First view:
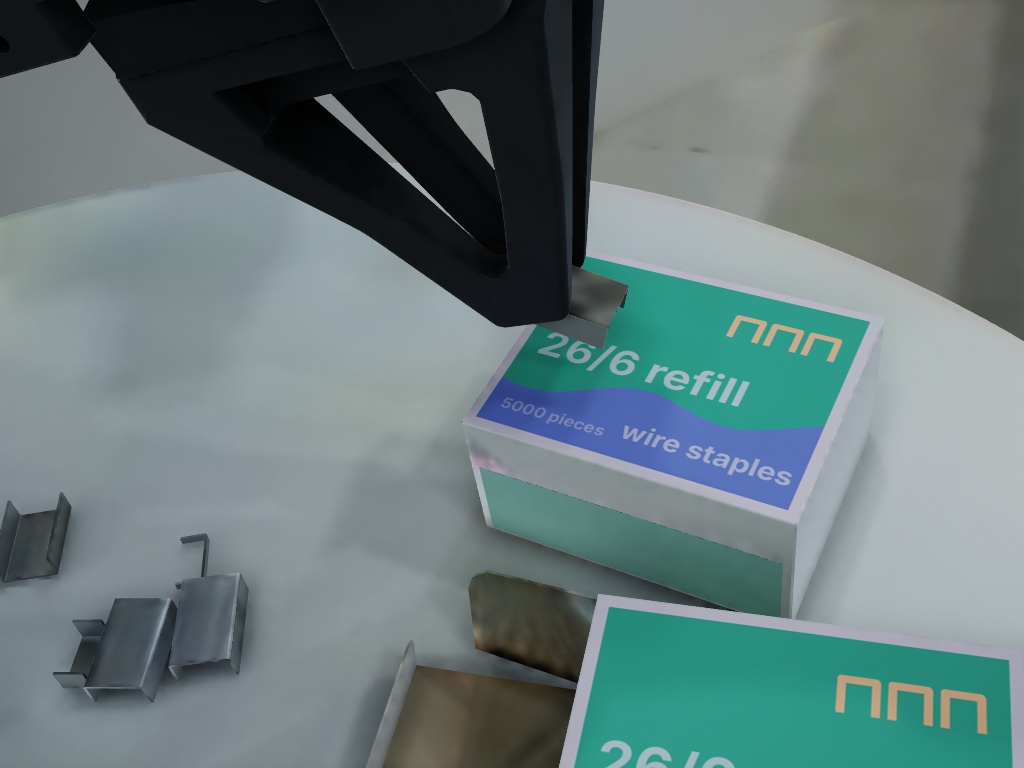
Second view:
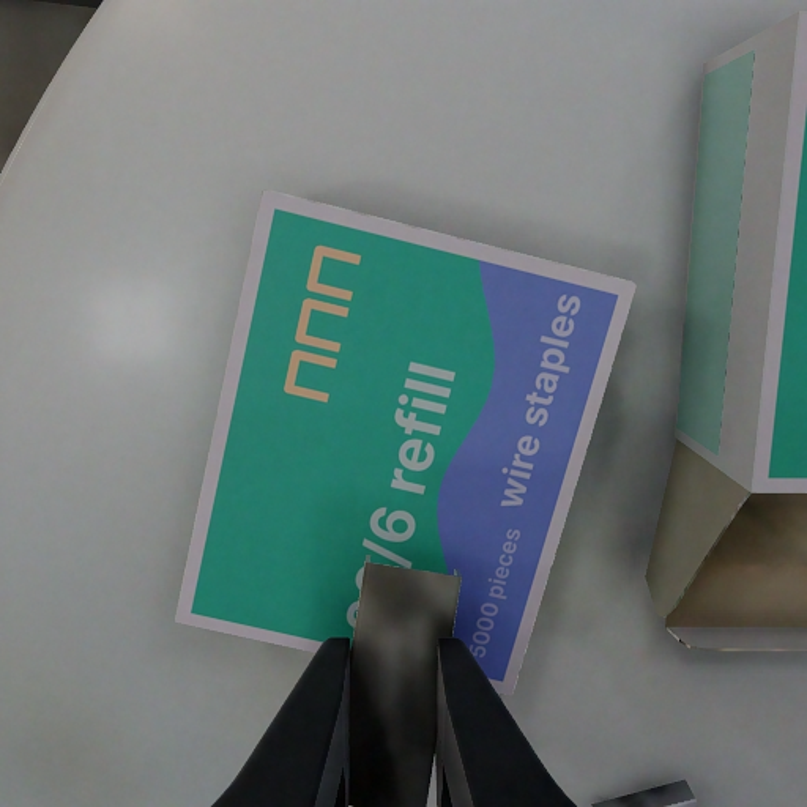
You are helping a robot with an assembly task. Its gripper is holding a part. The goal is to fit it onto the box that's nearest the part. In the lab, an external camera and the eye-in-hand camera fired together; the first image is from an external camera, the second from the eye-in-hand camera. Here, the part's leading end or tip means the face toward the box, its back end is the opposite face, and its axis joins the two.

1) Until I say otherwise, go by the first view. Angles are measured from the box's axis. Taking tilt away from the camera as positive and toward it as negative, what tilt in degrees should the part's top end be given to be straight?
+3.3°
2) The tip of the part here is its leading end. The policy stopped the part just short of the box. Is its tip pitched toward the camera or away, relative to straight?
Its tip is pitched away from the camera.
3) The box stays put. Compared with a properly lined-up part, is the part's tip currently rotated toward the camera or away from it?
The tip is rotated 3.3° away from the camera.
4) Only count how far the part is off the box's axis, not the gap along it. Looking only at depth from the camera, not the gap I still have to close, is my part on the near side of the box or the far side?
It's on the far side.
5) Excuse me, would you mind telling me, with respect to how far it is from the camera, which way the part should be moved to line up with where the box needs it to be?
Nearer the camera
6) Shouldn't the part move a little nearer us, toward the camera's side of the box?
Yes
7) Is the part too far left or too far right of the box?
left
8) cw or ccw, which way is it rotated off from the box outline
ccw
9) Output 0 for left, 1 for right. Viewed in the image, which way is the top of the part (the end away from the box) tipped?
1
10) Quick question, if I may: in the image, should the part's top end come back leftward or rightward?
It should come back 13.5° leftward.
